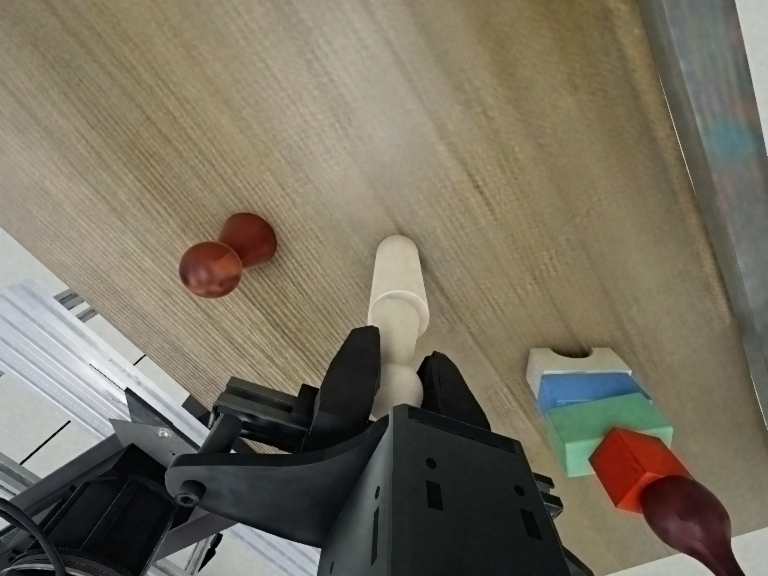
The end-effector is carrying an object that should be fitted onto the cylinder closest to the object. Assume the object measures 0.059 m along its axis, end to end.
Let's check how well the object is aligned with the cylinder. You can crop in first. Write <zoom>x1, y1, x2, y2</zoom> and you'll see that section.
<zoom>300, 280, 460, 440</zoom>
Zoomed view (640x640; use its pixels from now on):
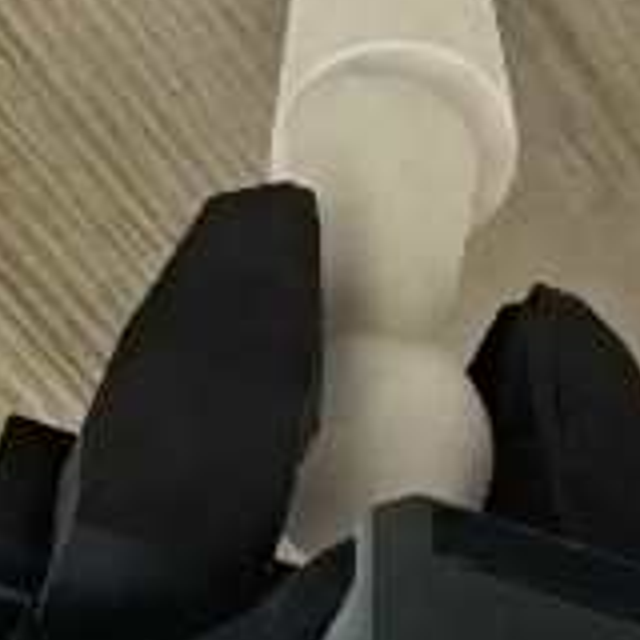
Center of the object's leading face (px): (373, 162)
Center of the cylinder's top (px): (394, 157)
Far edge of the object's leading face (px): (374, 248)
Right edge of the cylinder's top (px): (518, 157)
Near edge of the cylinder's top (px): (394, 46)
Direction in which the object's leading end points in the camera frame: [0.03, -0.43, 0.90]
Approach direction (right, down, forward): [0.03, -0.42, 0.91]
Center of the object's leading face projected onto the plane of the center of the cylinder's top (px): (373, 156)
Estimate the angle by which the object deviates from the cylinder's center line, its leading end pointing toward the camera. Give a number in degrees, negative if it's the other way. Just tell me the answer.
0.4
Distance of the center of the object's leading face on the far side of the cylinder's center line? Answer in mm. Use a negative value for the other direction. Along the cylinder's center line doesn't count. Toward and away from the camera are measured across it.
0
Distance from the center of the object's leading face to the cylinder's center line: 3 mm
